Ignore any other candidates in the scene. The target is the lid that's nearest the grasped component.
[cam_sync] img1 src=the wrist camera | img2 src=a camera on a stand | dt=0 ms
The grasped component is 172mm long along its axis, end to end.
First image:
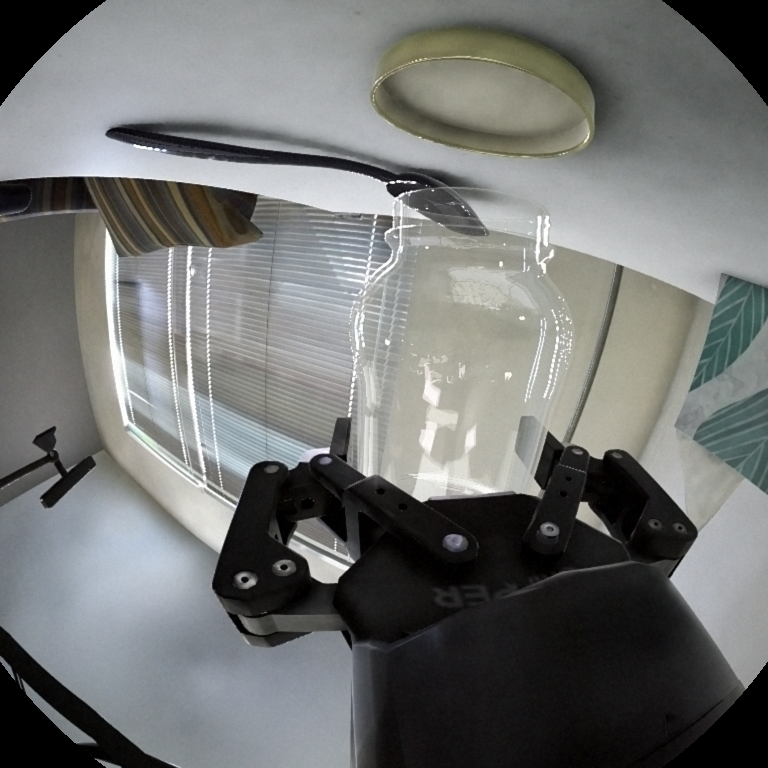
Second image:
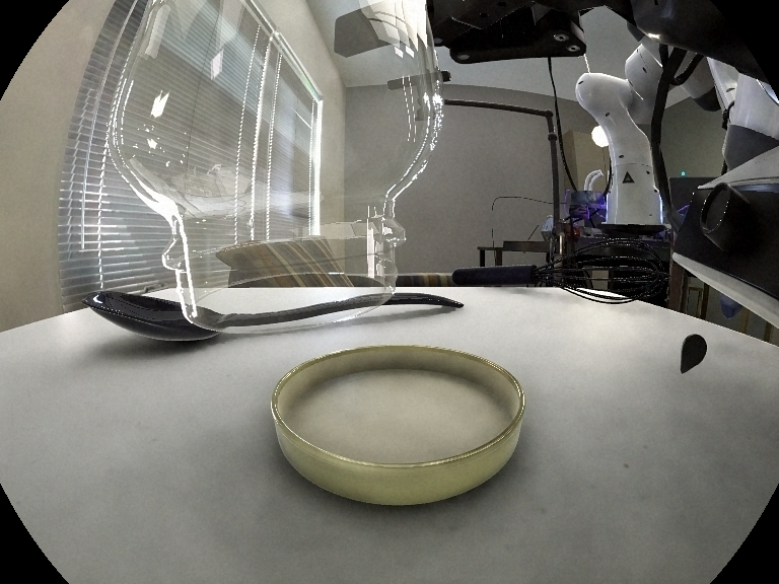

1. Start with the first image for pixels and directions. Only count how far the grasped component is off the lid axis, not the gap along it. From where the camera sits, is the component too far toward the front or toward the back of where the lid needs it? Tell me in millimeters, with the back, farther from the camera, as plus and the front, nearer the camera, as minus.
+30 mm
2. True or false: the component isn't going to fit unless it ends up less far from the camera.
True
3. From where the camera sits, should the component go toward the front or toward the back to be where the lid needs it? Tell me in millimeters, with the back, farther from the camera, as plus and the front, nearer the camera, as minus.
-30 mm
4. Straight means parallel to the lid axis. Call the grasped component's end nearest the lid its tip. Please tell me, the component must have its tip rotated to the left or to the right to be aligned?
To the right.
